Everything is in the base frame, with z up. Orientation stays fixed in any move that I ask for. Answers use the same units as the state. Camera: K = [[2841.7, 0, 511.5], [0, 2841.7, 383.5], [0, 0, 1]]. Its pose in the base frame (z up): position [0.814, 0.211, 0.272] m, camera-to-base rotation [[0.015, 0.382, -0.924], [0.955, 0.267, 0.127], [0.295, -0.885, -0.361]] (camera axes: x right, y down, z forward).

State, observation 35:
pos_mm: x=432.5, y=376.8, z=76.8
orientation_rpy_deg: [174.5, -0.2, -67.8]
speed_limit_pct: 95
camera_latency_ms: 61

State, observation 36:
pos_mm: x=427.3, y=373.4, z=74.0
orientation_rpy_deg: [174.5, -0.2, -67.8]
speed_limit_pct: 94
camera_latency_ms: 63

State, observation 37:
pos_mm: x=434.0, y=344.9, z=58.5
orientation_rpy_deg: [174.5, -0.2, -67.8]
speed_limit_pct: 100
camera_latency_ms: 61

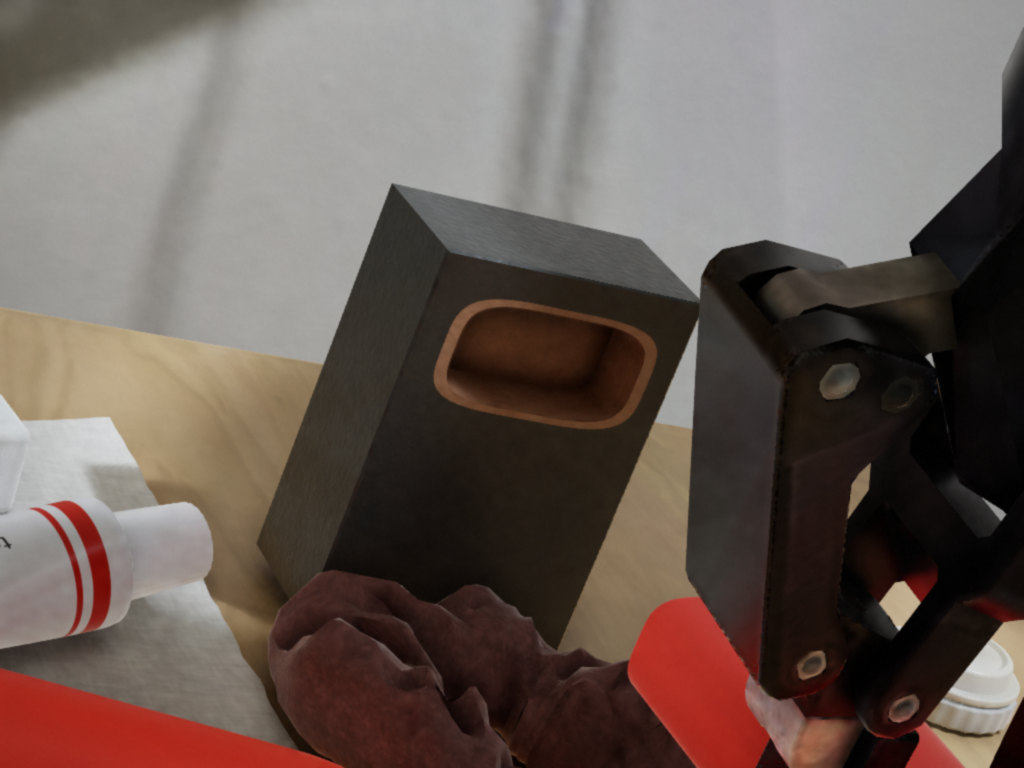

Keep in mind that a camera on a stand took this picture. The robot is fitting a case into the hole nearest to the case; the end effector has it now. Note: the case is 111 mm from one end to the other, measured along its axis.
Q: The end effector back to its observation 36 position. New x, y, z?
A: x=427.3, y=373.4, z=74.0

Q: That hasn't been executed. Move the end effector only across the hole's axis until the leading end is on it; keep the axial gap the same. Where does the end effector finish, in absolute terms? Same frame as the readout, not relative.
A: x=430.8, y=353.0, z=60.9

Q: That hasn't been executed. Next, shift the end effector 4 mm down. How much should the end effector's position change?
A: x=0.0, y=0.0, z=-4.0
